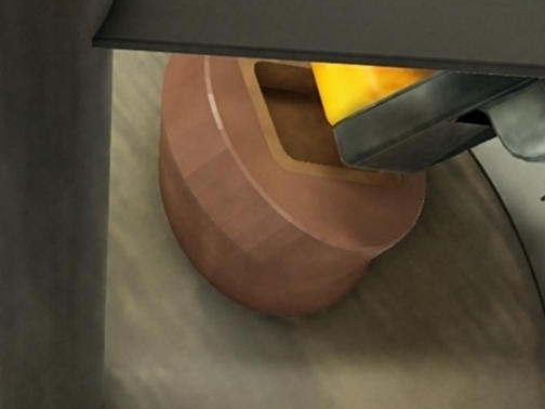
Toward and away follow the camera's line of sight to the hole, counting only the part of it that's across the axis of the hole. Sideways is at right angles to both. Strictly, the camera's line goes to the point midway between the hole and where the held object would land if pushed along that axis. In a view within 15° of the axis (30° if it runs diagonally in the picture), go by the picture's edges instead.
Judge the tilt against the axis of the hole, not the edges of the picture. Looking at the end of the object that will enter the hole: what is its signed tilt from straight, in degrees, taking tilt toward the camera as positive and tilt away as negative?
-6°
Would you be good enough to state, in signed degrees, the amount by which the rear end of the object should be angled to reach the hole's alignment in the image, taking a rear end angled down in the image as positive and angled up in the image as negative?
-3°
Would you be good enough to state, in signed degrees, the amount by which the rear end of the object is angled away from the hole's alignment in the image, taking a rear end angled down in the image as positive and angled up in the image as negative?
+3°
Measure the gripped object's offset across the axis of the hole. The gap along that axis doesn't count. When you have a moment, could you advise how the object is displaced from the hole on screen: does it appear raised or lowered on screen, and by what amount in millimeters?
Lowered, 0.7 mm
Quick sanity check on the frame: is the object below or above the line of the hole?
Below
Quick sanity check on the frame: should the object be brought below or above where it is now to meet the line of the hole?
Above
